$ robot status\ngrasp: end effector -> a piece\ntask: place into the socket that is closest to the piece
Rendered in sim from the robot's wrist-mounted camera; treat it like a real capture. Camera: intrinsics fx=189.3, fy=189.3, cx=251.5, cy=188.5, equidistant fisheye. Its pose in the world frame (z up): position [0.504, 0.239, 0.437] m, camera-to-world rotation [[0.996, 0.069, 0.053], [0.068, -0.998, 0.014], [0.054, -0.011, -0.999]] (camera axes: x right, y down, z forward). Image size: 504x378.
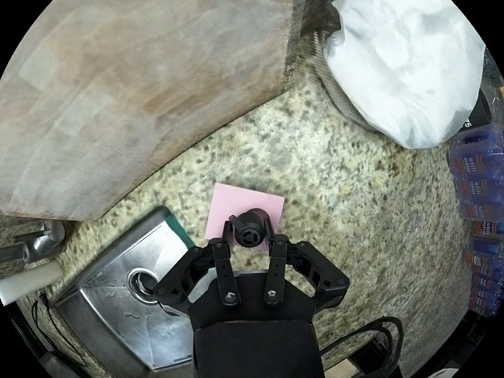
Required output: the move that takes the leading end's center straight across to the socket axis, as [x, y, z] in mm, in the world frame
[9.2, 3.0, 0.0]

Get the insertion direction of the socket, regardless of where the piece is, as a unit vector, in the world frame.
[0.00, 0.00, -1.00]

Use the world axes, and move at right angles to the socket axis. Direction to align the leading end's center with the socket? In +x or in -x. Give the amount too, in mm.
+x, 9 mm

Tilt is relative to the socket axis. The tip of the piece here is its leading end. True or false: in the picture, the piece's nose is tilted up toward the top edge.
True

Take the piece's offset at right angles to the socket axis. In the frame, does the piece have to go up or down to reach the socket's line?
It has to go up in the frame.

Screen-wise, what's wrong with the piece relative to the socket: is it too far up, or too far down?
It's too far down on the screen.

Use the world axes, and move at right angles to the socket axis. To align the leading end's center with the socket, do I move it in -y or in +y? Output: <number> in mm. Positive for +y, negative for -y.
3
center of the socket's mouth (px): [256, 221]
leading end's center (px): [248, 224]
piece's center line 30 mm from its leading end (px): [250, 237]
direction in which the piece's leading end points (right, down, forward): [-0.08, -0.25, 0.97]
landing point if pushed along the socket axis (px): [248, 223]
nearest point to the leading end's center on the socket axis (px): [256, 222]
